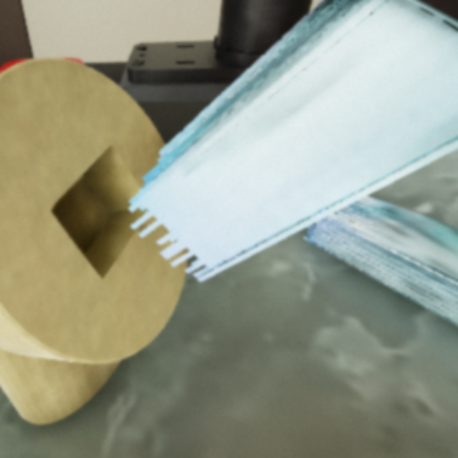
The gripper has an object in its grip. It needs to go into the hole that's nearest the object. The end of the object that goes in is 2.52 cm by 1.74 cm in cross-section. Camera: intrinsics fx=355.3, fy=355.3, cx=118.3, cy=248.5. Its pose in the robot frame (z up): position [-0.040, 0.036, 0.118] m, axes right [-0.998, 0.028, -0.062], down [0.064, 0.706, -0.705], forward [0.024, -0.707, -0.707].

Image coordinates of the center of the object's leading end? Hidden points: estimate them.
(174, 210)

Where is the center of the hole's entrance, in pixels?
(107, 208)

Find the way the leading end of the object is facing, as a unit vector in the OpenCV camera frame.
[-0.59, 0.45, 0.67]

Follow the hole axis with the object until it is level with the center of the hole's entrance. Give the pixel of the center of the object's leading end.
(100, 228)

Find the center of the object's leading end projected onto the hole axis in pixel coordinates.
(180, 186)

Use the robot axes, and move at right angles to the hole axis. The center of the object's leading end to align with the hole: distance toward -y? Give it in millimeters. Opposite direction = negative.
+5.2

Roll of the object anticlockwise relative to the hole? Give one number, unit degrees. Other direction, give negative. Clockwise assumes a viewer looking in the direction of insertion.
0

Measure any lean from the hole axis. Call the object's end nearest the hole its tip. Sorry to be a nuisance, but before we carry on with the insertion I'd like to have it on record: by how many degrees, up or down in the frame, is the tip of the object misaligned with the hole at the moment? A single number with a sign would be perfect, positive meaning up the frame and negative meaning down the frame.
-19°

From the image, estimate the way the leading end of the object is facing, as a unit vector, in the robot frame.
[0.64, -0.18, -0.75]

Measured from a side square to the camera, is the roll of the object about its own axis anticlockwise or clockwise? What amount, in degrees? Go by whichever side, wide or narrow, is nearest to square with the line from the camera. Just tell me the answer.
anticlockwise, 17 degrees

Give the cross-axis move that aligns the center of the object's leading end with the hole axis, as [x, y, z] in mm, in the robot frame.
[-1.8, -5.2, 1.5]

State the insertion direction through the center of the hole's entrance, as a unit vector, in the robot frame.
[0.74, -0.41, -0.53]

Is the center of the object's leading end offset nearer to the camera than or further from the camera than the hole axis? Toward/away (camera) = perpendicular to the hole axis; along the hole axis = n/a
nearer
